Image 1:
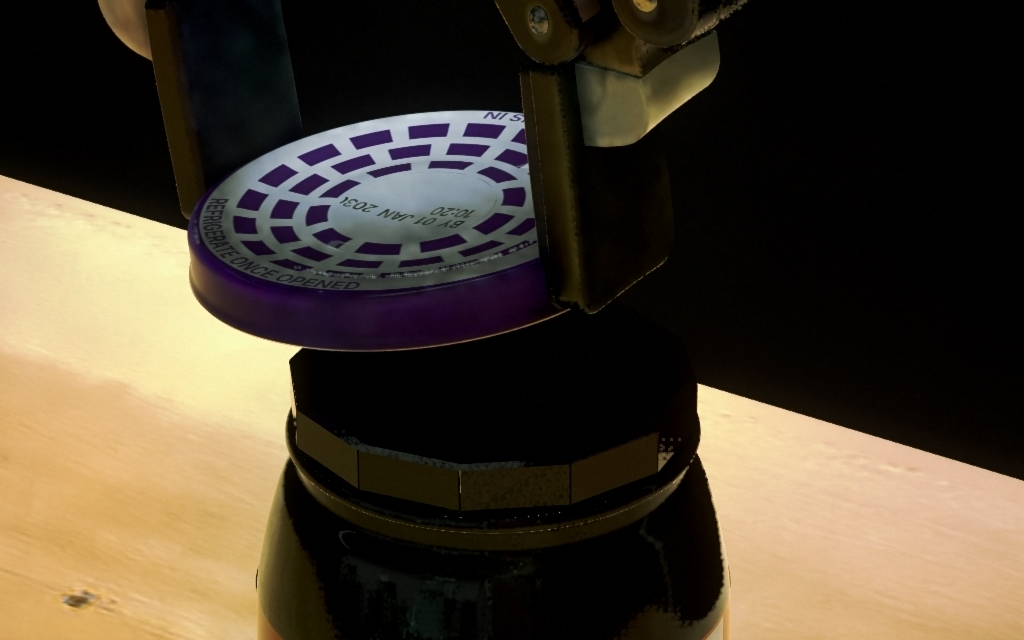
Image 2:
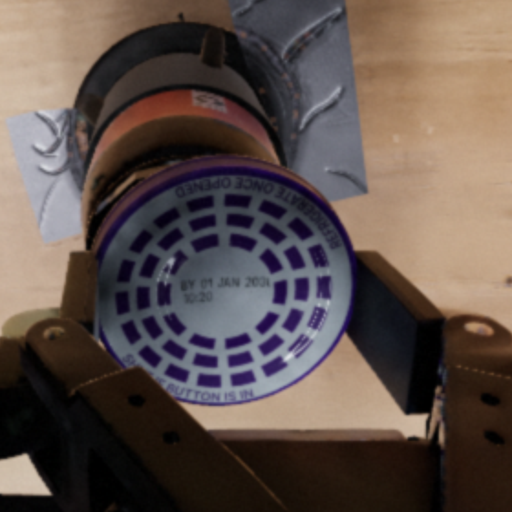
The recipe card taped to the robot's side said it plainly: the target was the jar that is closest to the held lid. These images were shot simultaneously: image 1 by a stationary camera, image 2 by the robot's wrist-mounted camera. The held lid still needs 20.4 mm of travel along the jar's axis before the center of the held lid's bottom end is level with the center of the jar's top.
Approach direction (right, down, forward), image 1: [0.01, 0.89, 0.45]
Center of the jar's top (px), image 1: x=492, y=372
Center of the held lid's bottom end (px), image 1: x=420, y=250
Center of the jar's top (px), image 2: x=185, y=265
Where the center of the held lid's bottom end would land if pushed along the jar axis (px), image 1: x=423, y=375
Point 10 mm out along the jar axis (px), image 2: x=186, y=282
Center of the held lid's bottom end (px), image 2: x=217, y=279

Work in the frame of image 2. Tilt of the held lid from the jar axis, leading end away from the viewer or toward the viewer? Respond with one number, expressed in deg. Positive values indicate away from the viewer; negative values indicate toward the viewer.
2
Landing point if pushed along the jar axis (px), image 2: x=212, y=244
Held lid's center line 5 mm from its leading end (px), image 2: x=220, y=289

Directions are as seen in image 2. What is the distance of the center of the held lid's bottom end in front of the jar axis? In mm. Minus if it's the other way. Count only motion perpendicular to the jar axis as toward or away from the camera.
6

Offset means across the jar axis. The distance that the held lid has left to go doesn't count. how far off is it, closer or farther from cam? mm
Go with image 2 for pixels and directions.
closer, 6 mm
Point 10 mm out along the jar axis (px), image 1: x=491, y=311
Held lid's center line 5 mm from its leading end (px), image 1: x=416, y=218

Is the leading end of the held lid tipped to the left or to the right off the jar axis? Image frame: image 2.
Left

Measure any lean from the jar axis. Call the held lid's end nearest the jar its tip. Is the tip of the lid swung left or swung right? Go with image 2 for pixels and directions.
It's swung left.

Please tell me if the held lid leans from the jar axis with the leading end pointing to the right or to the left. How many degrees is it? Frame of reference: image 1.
Right, 6 degrees
